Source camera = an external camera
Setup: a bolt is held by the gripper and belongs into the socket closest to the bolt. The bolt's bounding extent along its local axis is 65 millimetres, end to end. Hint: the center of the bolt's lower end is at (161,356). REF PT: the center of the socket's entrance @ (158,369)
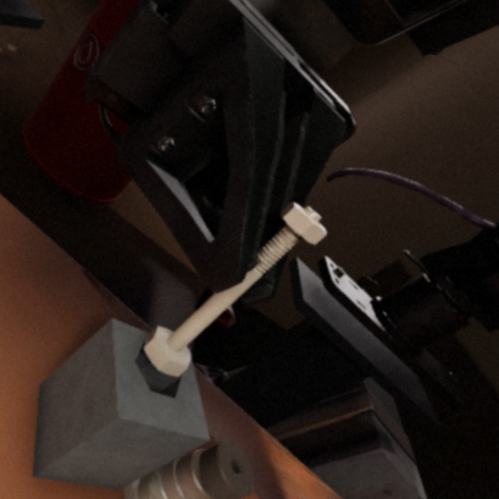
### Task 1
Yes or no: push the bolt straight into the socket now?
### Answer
No. Tilt the bolt's tail end 5.4 degrees down in the image and 4.6 degrees toward the camera, pivoting on its leading end. Shift the bolt 2.8 mm down in the image. Then push it straight in.
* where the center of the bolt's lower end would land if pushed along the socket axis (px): (154,361)
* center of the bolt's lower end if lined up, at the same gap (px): (166,364)
